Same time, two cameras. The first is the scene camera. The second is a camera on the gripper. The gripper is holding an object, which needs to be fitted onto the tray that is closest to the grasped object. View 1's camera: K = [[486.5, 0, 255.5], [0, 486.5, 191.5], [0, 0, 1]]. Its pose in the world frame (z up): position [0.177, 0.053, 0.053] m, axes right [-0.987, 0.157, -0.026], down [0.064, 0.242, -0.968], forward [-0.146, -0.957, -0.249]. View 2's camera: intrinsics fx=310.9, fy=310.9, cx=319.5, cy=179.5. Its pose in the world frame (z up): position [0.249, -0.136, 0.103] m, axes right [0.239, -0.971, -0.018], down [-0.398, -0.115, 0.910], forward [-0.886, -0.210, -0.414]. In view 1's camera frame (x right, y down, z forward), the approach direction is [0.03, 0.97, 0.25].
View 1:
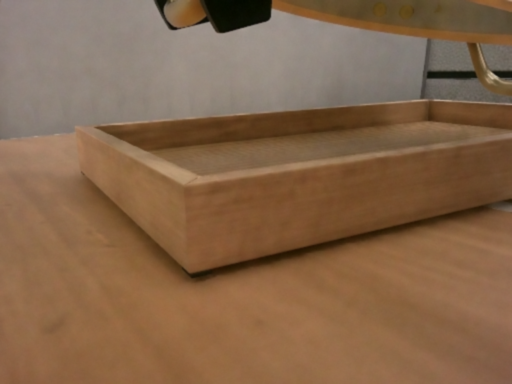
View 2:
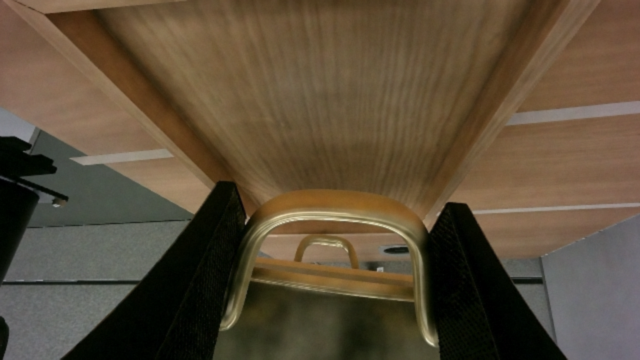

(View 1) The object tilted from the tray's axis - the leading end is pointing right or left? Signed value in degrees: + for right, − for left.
-12
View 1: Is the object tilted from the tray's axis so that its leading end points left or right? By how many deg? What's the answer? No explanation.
12° left
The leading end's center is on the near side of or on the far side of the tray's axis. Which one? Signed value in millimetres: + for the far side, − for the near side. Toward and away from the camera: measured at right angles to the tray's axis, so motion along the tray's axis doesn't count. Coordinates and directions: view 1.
2
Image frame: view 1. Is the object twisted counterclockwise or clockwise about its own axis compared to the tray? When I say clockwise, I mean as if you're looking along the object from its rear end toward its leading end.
clockwise
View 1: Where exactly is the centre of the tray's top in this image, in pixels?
x=368, y=119
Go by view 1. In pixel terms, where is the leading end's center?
x=371, y=67
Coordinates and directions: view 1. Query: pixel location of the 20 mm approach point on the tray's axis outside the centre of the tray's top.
x=369, y=79
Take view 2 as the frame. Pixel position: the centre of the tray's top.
x=330, y=182
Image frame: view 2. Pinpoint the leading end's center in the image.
x=332, y=224
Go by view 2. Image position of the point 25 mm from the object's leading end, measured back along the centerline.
x=327, y=268
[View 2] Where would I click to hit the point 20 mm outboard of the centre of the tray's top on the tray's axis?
x=329, y=214
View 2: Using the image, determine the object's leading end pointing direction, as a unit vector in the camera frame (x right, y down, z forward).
[0.11, -0.97, 0.23]
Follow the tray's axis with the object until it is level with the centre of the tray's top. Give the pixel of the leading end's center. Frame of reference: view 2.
x=332, y=183
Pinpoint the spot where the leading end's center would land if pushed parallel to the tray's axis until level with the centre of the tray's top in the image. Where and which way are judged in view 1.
x=369, y=119
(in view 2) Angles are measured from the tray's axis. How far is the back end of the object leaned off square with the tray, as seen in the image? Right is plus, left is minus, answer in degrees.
-6°
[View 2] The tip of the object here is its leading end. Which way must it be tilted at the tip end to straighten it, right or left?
left
